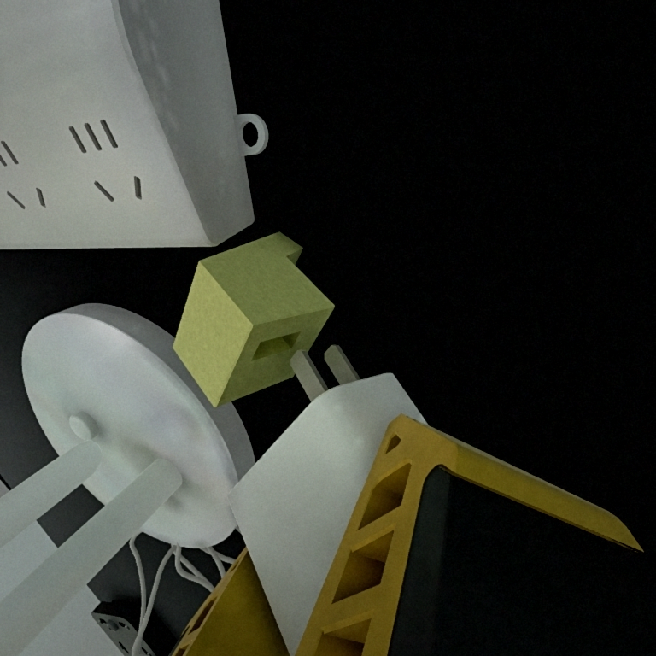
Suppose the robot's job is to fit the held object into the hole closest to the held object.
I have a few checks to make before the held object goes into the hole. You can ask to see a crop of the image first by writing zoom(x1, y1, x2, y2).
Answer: zoom(190, 240, 460, 510)
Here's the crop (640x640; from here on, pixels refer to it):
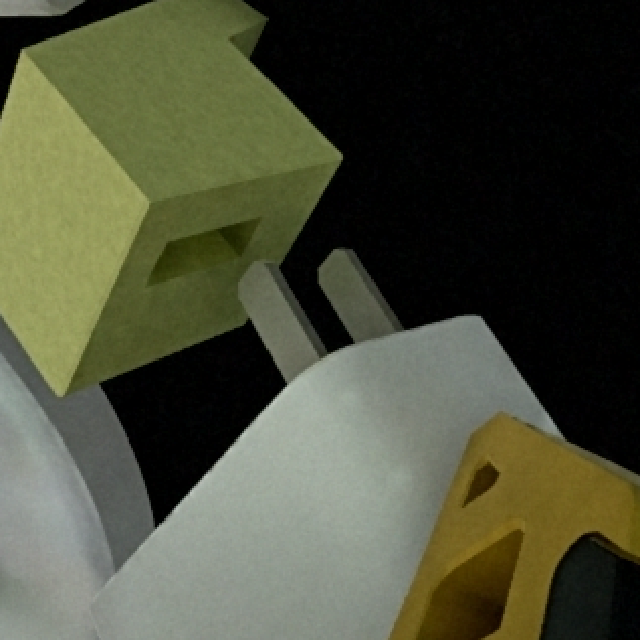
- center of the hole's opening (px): [206, 250]
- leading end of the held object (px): [292, 264]
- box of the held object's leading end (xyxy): [234, 242, 348, 288]
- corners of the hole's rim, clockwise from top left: [166, 242], [263, 215], [240, 257], [144, 287]
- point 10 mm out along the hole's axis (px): [258, 312]
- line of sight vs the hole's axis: 65°
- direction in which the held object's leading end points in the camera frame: [-0.49, -0.76, 0.42]
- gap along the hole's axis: 6.9 mm
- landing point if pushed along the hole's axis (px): [257, 224]
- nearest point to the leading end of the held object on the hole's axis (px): [242, 292]
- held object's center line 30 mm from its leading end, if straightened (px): [469, 463]

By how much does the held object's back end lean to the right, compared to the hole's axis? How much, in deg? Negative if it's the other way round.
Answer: -10

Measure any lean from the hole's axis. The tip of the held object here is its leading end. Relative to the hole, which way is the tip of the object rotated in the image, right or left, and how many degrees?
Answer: Right, 10 degrees

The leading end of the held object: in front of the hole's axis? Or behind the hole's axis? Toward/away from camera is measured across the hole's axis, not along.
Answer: behind

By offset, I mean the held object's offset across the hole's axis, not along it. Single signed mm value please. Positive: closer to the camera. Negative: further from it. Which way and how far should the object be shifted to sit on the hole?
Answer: 3.9

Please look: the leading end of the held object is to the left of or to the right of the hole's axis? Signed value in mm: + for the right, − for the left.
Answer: 6.5

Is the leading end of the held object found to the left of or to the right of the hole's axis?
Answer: right
